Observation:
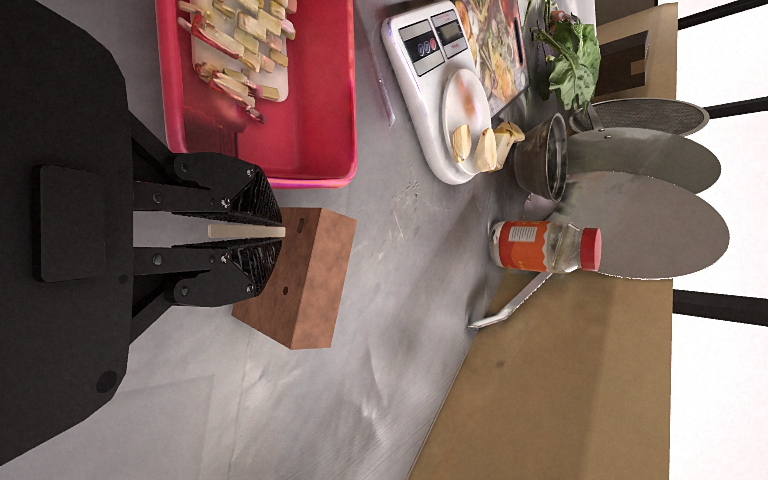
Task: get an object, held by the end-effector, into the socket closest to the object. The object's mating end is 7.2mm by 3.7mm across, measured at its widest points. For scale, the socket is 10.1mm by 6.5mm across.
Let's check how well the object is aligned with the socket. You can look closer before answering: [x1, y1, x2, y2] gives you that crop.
[220, 180, 320, 280]
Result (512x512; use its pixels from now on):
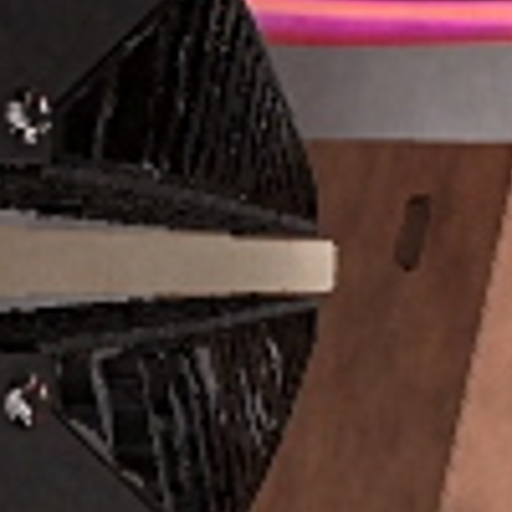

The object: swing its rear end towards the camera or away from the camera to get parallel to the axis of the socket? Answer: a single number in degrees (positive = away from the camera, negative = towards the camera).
3

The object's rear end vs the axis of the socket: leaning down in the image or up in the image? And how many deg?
12° down

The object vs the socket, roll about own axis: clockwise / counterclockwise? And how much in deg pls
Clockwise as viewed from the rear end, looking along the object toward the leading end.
Can't tell exactly from this view: probably between 25° clockwise and 15° counterclockwise. I'd look again from closer, or from another side.

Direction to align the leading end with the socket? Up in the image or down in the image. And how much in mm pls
7.1 mm up

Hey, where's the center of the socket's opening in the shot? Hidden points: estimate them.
(412, 232)

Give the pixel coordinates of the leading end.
(329, 265)

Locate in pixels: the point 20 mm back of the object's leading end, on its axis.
(179, 263)

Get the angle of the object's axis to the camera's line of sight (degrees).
58

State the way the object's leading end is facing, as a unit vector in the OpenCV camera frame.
[0.65, -0.01, 0.76]

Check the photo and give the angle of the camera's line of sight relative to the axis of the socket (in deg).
58

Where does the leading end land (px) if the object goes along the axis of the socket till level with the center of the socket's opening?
(398, 283)
